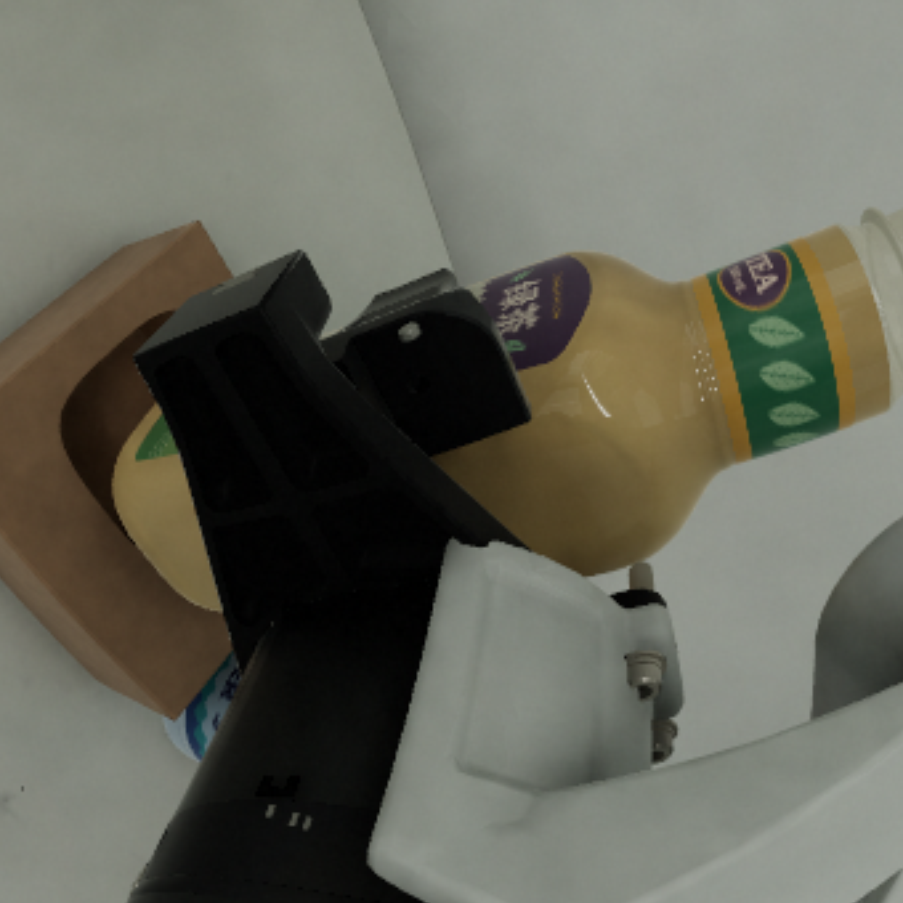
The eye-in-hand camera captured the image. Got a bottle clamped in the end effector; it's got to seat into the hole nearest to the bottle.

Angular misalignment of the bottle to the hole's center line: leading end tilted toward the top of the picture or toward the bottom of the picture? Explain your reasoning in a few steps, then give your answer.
Leading end at (193, 493)
50 mm back along its center line: (335, 469)
If it were straight, that would be at (317, 505)
The difference has a component of 35.9 px toward the top of the picture
At about 3.85 px/mm, that's 35.9 / 3.85 = 9.3 mm
Its back end leans asin(9.3 / 50) = 11° that way, so its leading end points toward the bottom of the picture
Final answer: Down
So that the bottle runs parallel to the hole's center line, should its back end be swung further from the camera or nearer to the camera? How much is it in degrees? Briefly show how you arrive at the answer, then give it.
Leading end at (193, 493)
50 mm back along its center line: (335, 469)
If it were straight, that would be at (317, 505)
The difference has a component of 20.7 px further from the camera
At about 2.59 px/mm, that's 20.7 / 2.59 = 8.0 mm
Its back end leans asin(8.0 / 50) = 9° that way, so its leading end points nearer to the camera
Final answer: 9° nearer
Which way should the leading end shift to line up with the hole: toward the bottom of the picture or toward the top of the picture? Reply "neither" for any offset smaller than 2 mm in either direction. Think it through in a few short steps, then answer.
Leading end at (193, 493), hole at (173, 434)
Gap along the axis ≈ 9.4 mm
Pushed straight in, it lands at (174, 491)
Its miss has a component of 56.8 px toward the bottom of the picture
Scale that way ≈ 3.17 px/mm
Offset = 56.8 / 3.17 = 17.9 mm
Final answer: Up
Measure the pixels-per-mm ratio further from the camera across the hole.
2.6
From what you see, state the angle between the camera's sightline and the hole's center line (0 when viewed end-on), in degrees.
37
